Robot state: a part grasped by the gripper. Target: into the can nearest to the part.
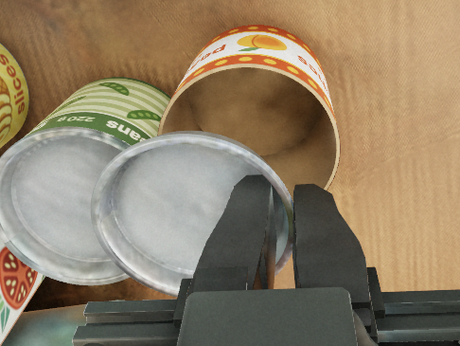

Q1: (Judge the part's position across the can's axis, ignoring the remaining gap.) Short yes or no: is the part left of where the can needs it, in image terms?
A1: Yes
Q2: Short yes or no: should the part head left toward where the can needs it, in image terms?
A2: No
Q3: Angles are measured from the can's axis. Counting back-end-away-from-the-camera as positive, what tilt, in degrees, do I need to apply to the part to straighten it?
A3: -5 degrees
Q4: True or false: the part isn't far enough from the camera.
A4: False
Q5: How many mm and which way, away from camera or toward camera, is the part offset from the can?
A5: 17 mm away from the camera.
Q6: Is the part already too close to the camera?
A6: No
